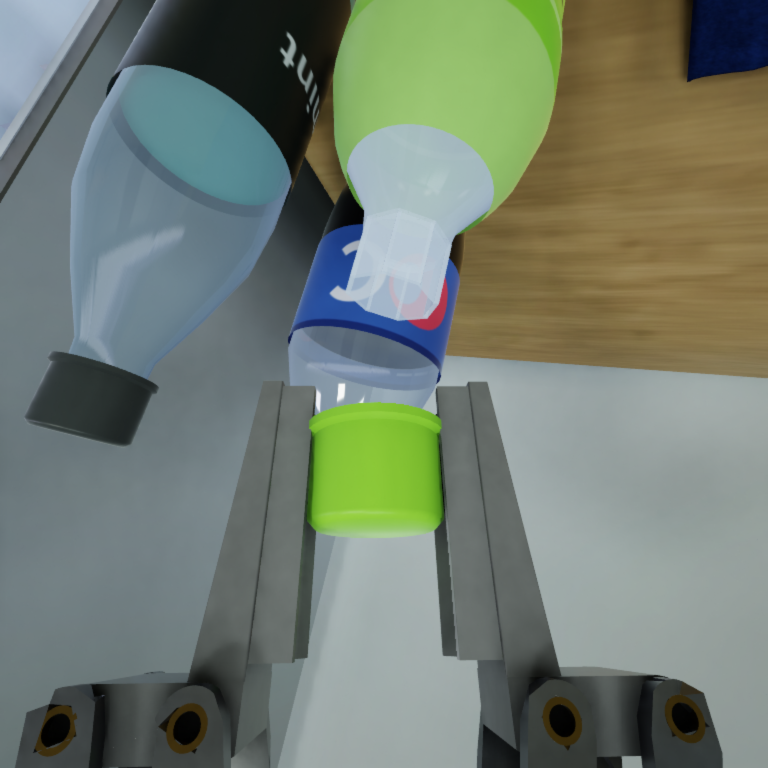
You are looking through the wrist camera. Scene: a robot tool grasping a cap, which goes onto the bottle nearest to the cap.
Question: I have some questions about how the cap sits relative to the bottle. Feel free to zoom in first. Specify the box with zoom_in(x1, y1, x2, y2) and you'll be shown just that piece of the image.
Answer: zoom_in(190, 150, 650, 610)
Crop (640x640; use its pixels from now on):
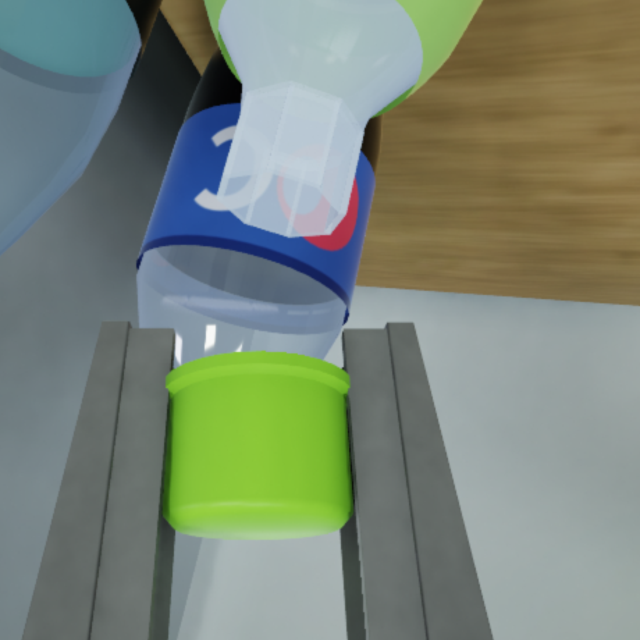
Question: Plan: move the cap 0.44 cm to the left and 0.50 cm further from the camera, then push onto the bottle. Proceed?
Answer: Not yet. Tilt the cap's rear end 13° to the left and 11° further from the camera, pivoting on its leading end. Then make that move, and push it straight on.
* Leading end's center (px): (257, 390)
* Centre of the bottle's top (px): (279, 206)
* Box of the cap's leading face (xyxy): [162, 351, 353, 420]
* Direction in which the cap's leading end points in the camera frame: [-0.01, -0.89, 0.46]
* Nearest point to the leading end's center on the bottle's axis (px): (232, 389)
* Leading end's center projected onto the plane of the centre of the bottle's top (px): (304, 199)
